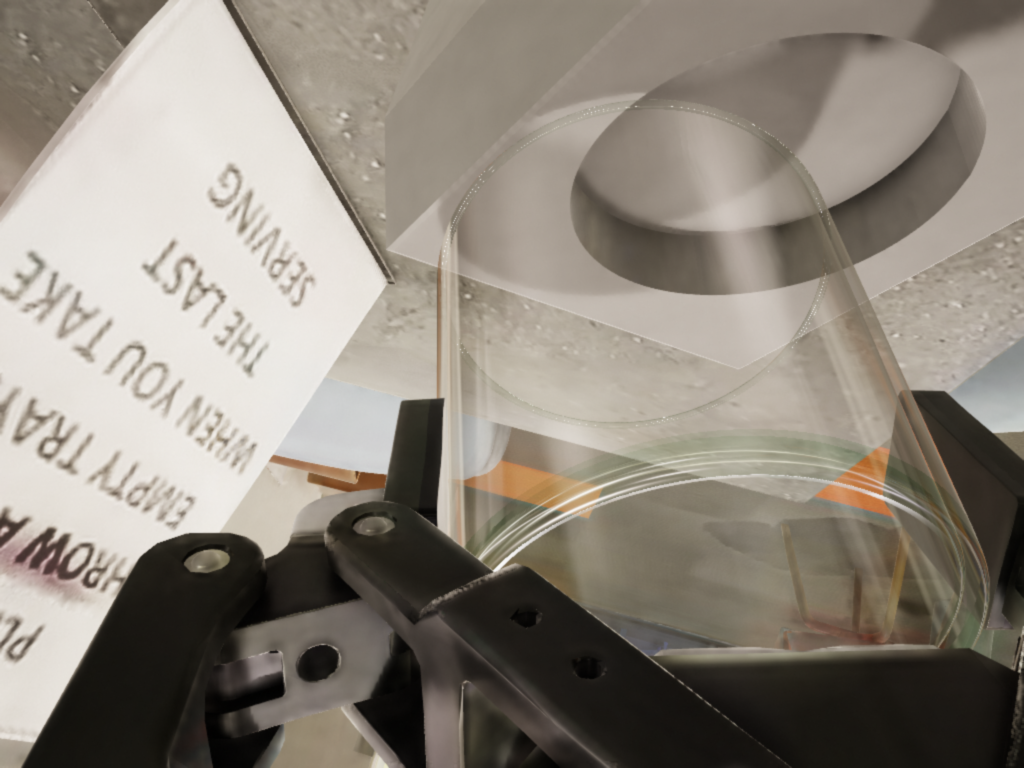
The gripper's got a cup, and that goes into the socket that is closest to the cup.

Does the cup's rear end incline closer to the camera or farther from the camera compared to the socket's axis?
Closer

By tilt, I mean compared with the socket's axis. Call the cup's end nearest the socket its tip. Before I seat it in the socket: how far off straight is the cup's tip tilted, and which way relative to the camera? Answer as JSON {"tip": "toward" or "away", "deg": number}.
{"tip": "away", "deg": 22}

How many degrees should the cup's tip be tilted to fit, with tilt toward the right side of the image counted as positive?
4°

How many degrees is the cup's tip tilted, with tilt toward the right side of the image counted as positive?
-4°
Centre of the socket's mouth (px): (770, 188)
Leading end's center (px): (632, 281)
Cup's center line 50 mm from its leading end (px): (667, 450)
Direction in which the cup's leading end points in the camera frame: [-0.03, -0.65, 0.76]
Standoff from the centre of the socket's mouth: 17.2 mm
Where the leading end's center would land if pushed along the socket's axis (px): (622, 214)
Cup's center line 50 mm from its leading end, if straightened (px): (665, 509)
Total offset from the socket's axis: 31.5 mm
